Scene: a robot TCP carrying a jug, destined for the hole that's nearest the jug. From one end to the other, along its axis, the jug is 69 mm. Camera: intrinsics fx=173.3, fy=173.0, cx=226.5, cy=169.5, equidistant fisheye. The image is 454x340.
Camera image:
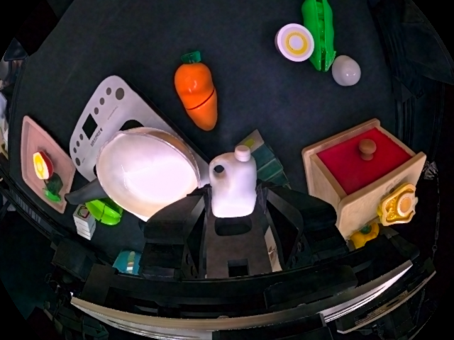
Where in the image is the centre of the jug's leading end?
x=232, y=207
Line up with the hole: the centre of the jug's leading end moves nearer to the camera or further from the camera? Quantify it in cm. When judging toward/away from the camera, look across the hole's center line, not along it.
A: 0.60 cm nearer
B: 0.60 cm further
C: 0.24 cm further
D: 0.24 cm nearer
B
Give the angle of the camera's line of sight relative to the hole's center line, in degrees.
35°
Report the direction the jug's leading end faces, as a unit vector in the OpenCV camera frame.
[0.00, 0.79, 0.61]
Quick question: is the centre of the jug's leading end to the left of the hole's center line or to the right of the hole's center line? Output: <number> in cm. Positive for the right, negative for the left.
+0.08
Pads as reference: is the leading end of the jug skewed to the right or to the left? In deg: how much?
left, 2°
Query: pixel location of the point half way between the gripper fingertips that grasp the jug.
x=233, y=183
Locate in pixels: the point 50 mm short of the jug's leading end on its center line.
x=234, y=167
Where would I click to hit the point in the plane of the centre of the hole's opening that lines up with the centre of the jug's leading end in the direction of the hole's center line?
x=234, y=228
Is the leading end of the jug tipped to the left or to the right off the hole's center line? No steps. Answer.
left
